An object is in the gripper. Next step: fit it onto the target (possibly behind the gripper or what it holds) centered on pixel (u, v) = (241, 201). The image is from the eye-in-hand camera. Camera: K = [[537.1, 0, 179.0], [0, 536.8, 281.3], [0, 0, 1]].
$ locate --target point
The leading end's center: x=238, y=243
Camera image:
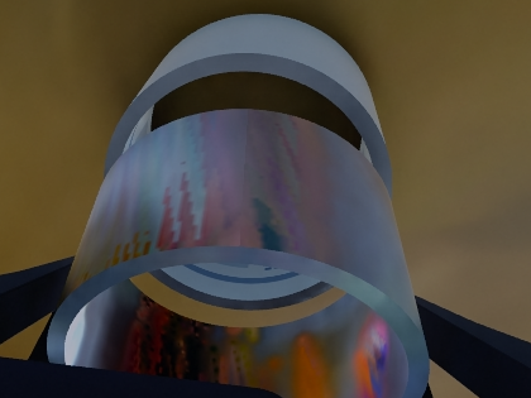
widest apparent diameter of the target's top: 288 px
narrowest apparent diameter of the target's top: 256 px
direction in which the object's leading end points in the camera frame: [0.12, -0.72, 0.68]
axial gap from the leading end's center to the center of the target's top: 13 mm
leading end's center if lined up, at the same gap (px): x=236, y=225
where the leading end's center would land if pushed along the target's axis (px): x=242, y=219
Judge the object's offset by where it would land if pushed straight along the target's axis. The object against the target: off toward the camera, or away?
away
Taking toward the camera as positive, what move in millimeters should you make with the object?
6 mm
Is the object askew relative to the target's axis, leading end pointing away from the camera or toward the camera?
toward
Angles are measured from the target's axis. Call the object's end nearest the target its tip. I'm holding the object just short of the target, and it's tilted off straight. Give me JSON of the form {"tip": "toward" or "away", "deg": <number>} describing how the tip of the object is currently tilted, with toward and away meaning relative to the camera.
{"tip": "toward", "deg": 8}
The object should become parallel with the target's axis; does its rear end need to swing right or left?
left
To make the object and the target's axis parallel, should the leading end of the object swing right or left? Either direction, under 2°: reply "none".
right
